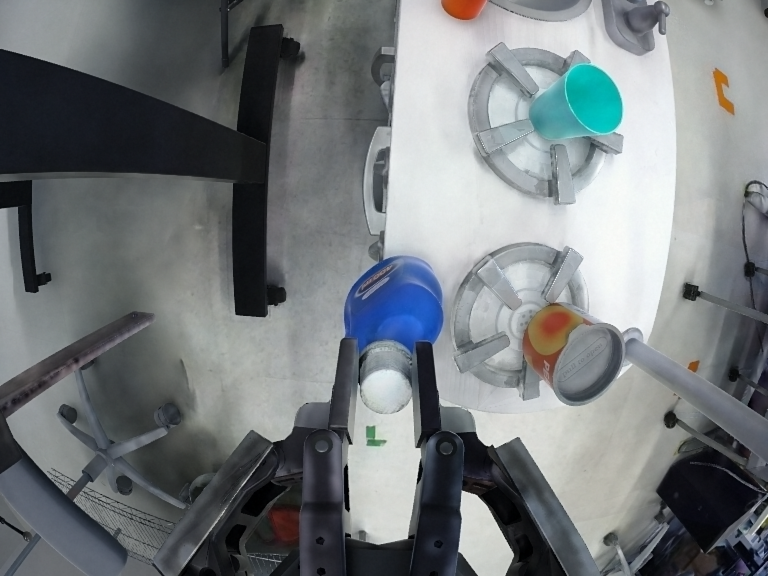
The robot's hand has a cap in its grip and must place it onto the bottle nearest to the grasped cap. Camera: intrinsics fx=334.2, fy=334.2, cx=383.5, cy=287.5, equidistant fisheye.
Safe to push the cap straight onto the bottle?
No. Tilt the cap's rear end 4° away from the camera, pivoting on its leading end. Shift the cap 5.0 mm right. Then slide it straight on.
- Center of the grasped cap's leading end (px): (385, 366)
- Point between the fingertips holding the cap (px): (385, 353)
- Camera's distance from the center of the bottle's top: 16.6 cm
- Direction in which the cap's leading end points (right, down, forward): [0.00, -0.18, 0.98]
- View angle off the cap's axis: 24°
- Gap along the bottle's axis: 20.5 mm
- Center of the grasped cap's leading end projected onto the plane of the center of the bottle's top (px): (384, 347)
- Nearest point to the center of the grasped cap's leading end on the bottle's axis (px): (397, 366)
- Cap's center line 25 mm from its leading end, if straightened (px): (387, 397)
